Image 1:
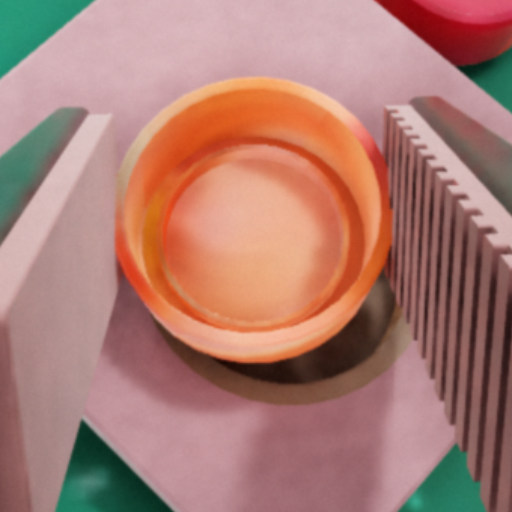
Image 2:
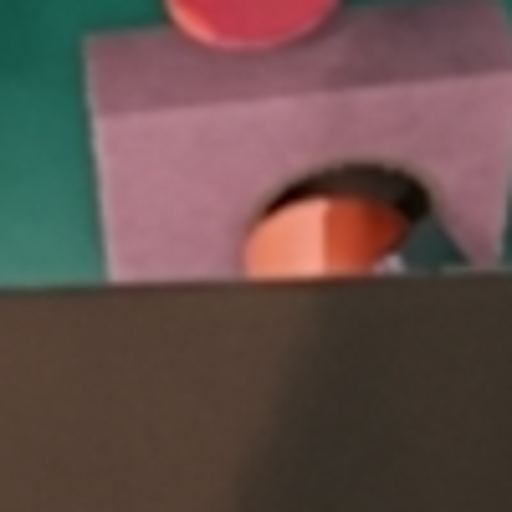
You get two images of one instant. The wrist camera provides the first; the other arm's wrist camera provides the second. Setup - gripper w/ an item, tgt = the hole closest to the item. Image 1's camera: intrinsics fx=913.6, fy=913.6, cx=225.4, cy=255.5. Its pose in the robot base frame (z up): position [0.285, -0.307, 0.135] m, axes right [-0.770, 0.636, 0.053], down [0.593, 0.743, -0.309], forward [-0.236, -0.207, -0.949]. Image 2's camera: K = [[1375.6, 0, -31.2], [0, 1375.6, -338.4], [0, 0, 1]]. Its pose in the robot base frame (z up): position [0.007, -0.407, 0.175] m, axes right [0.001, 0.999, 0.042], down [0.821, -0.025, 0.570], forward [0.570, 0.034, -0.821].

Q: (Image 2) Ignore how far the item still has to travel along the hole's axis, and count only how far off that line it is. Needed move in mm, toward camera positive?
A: 1.8 mm

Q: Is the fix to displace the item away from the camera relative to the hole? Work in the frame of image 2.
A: No

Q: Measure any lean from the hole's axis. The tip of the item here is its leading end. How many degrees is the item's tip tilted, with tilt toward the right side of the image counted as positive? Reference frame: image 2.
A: 2°

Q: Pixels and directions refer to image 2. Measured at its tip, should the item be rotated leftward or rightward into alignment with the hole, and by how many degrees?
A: Leftward, 2°

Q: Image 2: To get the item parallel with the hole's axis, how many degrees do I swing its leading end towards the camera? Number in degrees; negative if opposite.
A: -2

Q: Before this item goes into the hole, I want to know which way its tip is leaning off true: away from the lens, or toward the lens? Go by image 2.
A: Toward the lens
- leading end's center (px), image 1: [253, 242]
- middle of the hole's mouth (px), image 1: [287, 257]
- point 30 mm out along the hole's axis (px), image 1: [321, 166]
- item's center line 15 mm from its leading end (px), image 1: [256, 201]
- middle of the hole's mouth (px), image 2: [346, 217]
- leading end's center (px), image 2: [328, 241]
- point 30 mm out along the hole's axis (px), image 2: [391, 369]
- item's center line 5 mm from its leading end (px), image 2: [334, 266]
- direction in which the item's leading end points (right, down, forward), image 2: [-0.02, -0.61, 0.79]
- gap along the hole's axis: 2.9 mm
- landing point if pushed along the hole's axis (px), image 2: [324, 227]
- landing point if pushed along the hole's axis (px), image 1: [251, 249]

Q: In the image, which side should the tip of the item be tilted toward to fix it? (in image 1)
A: Left

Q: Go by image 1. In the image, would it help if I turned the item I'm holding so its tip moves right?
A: No
